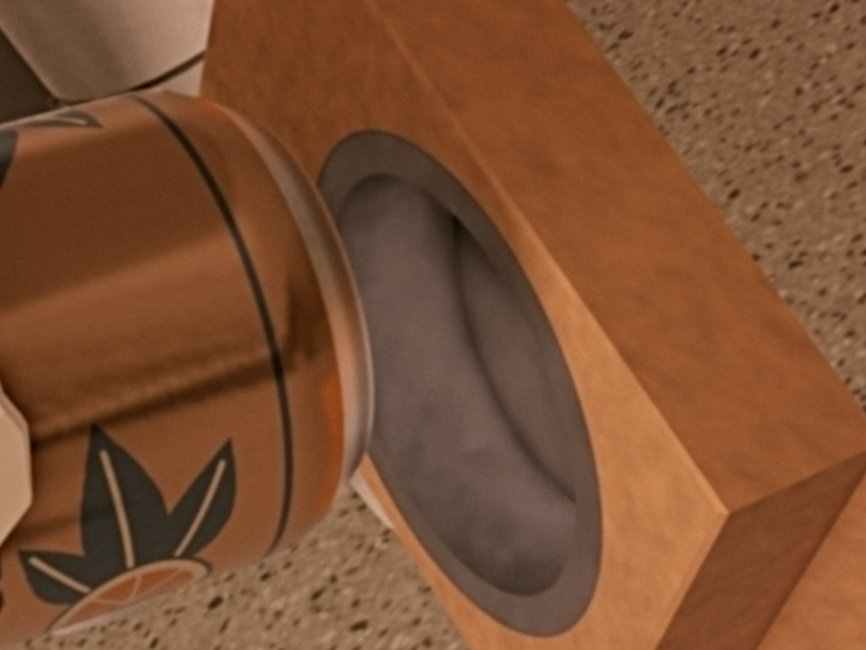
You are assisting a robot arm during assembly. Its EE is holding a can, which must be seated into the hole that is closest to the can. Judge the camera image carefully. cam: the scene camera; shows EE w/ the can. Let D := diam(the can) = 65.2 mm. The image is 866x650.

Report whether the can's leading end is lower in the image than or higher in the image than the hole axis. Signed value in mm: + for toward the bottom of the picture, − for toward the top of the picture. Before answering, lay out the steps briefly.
Leading end at [283, 301], hole at [447, 387]
Gap along the axis ≈ 27.7 mm
Pushed straight in, it lands at [454, 234]
Its miss has a component of 139.4 px toward the top of the picture
Scale that way ≈ 6.91 px/mm
Offset = 139.4 / 6.91 = 20.2 mm
Final answer: -20.2
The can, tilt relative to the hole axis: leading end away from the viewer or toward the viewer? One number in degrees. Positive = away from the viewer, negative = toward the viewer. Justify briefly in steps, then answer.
Leading end at [283, 301]
30 mm back along its center line: [82, 361]
If it were straight, that would be at [87, 378]
The difference has a component of 1.1 px toward the viewer
At about 2.21 px/mm, that's 1.1 / 2.21 = 0.5 mm
Its tail end leans asin(0.5 / 30) = 1° that way, so its leading end points away from the viewer
Final answer: 1
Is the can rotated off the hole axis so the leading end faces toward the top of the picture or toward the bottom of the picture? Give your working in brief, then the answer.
Leading end at [283, 301]
30 mm back along its center line: [82, 361]
If it were straight, that would be at [87, 378]
The difference has a component of 17.7 px toward the top of the picture
At about 7.57 px/mm, that's 17.7 / 7.57 = 2.3 mm
Its tail end leans asin(2.3 / 30) = 4° that way, so its leading end points toward the bottom of the picture
Final answer: Down
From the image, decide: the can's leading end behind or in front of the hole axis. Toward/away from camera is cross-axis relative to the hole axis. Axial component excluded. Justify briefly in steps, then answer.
Leading end at [283, 301], hole at [447, 387]
Gap along the axis ≈ 27.7 mm
Pushed straight in, it lands at [454, 234]
Its miss has a component of 64.1 px toward the viewer
Scale that way ≈ 2.87 px/mm
Offset = 64.1 / 2.87 = 22.3 mm
Final answer: In front
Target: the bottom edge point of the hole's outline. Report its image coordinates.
[531, 596]
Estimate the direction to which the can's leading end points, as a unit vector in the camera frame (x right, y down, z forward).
[0.87, -0.28, 0.41]
